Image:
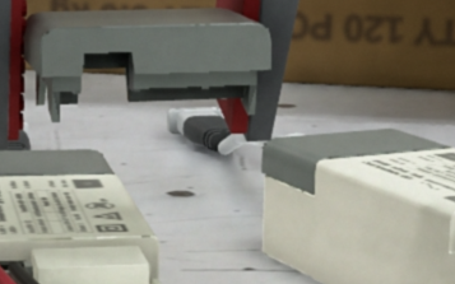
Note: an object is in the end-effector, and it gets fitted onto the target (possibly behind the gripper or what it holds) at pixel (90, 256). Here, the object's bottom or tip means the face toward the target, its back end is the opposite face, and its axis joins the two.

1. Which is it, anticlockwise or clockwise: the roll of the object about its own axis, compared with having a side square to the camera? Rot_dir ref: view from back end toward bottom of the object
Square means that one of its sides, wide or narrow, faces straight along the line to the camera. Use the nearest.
Anticlockwise

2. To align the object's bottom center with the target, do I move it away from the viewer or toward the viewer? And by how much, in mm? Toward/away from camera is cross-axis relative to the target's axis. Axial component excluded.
Toward, 1.5 mm

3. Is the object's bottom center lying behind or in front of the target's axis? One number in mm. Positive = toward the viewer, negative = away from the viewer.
-1.5

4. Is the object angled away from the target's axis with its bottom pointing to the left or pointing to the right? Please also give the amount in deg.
Right, 1 degree

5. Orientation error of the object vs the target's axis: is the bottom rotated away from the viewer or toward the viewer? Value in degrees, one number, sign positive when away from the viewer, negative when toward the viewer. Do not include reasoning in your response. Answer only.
-1

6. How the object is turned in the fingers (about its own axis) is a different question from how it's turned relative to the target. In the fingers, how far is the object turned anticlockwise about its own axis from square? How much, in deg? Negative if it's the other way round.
0
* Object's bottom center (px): [143, 112]
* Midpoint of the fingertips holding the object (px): [120, 106]
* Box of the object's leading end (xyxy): [36, 99, 255, 126]
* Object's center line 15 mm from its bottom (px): [142, 28]
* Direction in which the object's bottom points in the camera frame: [-0.01, 0.98, 0.19]
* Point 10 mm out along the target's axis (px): [90, 202]
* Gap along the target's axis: 26.3 mm
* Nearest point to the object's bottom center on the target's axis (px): [91, 112]
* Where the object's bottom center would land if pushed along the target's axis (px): [141, 254]
